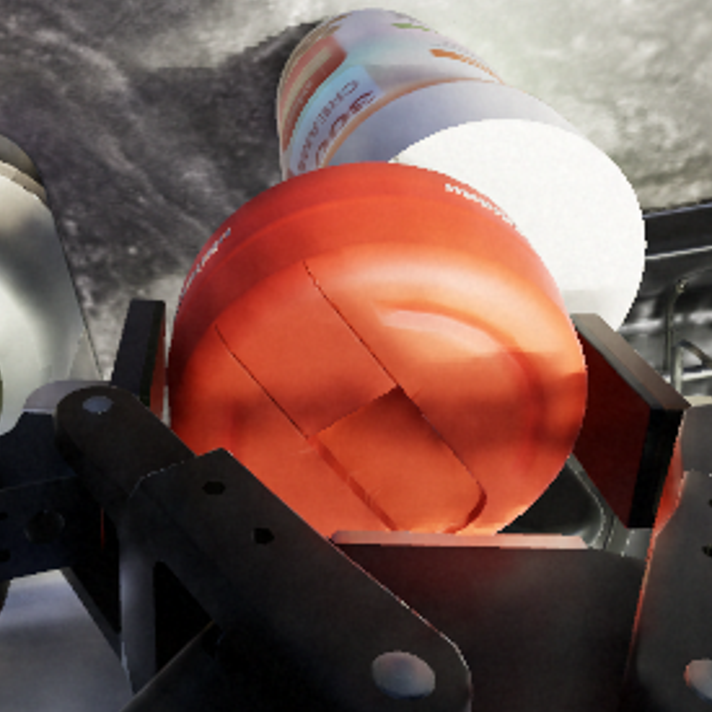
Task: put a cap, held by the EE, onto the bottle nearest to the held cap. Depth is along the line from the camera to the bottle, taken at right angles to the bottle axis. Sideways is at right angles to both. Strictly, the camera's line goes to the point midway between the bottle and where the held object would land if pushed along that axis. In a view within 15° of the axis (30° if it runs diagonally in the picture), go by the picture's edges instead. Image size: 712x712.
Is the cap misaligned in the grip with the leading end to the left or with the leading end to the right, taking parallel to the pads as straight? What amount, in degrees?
1° right
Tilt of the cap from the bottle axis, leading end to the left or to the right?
Right
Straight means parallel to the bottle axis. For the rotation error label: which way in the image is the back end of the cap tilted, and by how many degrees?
Left, 3°
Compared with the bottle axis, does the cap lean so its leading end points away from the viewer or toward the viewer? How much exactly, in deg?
6° toward
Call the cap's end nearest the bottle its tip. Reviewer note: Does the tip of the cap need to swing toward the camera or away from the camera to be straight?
The tip needs to swing 6° away from the camera.
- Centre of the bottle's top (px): (481, 279)
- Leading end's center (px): (355, 331)
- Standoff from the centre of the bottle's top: 7 mm
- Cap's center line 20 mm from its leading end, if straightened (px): (371, 385)
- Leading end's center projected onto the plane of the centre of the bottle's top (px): (350, 315)
